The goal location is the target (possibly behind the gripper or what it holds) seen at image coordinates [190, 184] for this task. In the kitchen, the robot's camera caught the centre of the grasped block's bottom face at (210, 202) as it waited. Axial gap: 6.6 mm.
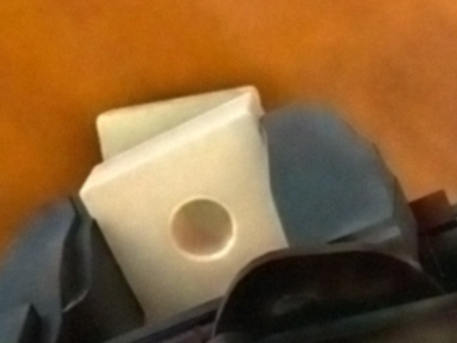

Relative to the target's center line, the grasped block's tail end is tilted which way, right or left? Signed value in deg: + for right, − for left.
-2.7
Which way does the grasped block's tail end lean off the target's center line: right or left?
Left
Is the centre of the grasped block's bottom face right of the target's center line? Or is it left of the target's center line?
Right
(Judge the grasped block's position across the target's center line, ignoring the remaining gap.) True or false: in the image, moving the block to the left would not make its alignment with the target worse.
True
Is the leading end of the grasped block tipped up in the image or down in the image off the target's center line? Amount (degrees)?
Up, 10.4 deg
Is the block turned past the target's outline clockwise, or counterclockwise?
counterclockwise
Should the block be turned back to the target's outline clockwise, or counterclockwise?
clockwise
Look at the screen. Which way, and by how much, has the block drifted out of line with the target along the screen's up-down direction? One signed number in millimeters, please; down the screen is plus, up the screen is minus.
+2 mm
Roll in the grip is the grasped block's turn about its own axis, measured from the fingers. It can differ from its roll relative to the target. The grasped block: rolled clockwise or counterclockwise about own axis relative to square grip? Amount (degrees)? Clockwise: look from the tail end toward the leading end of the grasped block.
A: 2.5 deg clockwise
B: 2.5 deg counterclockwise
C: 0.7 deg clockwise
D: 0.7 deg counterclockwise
B
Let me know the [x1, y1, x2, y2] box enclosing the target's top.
[93, 86, 286, 279]
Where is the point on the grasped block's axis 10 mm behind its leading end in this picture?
(205, 221)
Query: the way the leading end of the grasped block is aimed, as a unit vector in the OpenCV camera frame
[0.08, -0.32, 0.94]
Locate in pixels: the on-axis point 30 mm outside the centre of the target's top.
(181, 207)
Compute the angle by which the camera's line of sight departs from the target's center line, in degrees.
7.2 deg
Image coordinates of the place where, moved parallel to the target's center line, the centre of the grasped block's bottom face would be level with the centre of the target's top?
(211, 198)
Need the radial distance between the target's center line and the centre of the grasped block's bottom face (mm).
4 mm
